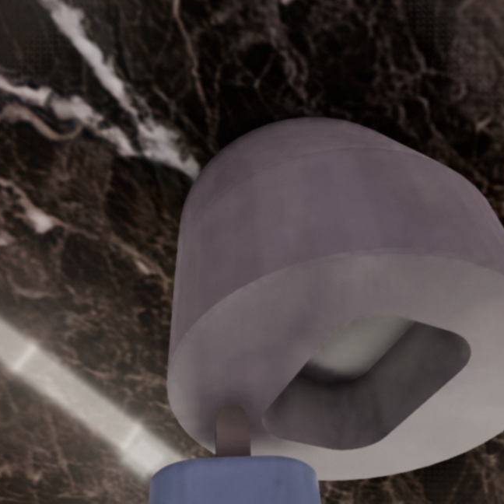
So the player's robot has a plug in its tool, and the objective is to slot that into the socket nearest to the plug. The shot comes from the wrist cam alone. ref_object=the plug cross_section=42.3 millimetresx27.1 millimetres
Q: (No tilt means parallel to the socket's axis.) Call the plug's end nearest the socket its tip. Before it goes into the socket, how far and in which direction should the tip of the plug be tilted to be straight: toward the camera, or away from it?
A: 3° away from the camera
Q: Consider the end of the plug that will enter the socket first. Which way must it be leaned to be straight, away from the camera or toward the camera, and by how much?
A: Away from the camera, 3°
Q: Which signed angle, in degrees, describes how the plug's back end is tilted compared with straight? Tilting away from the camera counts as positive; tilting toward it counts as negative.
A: +3°
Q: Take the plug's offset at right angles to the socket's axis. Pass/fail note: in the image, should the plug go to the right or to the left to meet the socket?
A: To the right
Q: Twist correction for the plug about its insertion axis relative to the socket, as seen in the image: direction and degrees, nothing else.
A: clockwise 25°
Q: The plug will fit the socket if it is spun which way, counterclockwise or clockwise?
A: clockwise
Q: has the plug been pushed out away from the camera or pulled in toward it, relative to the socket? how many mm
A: pushed out away from the camera, 1.7 mm
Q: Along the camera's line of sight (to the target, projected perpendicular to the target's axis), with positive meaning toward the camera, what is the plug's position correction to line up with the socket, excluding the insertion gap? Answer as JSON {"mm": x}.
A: {"mm": 1.7}
